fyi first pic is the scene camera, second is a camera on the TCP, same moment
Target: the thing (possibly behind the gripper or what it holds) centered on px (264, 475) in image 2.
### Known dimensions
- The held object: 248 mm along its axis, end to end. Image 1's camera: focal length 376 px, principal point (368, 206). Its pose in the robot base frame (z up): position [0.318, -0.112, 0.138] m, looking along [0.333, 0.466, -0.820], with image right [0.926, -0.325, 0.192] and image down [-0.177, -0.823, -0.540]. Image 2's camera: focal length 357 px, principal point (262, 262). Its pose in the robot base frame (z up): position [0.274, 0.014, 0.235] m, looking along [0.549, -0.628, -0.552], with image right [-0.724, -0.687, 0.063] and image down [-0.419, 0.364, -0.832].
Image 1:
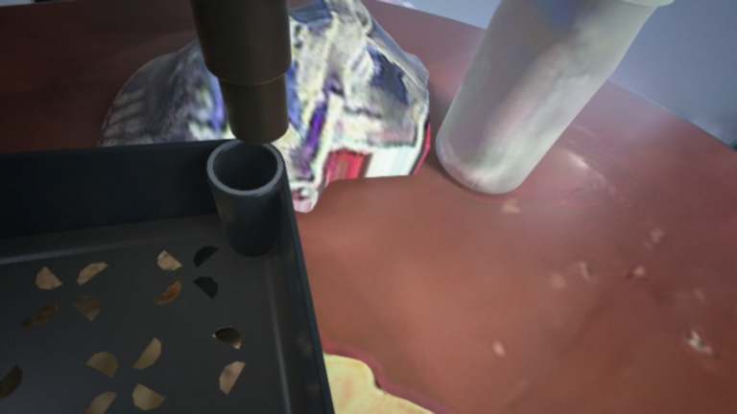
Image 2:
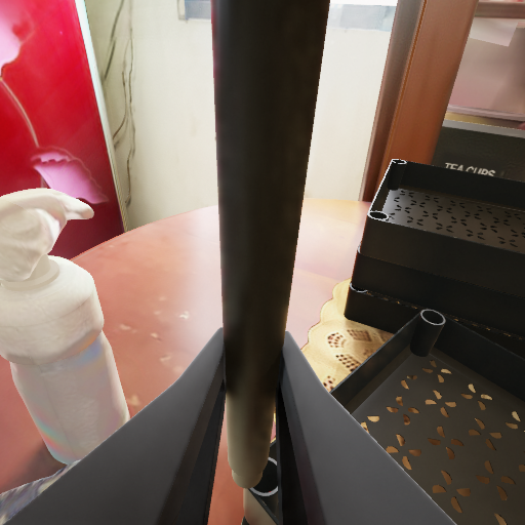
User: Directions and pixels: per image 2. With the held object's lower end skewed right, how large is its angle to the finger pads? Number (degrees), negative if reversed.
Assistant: 0.1
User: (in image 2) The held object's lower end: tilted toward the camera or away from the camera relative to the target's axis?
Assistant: Away
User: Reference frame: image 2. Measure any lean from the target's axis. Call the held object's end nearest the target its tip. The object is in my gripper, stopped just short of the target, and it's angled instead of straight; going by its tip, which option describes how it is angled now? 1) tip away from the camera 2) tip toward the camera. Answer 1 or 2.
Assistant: 1
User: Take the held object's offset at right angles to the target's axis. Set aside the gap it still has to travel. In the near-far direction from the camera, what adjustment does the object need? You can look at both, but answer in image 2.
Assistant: Move it farther from the camera.
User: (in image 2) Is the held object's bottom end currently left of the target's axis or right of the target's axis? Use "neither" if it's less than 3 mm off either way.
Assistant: Left
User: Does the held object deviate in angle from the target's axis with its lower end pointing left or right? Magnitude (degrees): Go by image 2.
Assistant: Right, 0.3°
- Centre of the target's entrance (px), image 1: (246, 165)
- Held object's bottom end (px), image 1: (260, 126)
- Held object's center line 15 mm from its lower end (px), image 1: (250, 69)
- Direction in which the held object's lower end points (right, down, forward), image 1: [-0.10, 0.60, 0.79]
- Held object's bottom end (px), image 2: (247, 471)
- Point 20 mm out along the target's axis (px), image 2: (267, 451)
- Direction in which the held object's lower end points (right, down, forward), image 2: [-0.05, 0.77, 0.64]
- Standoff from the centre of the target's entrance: 5.7 mm
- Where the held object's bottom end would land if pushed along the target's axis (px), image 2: (246, 478)
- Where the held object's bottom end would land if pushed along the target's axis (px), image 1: (261, 142)
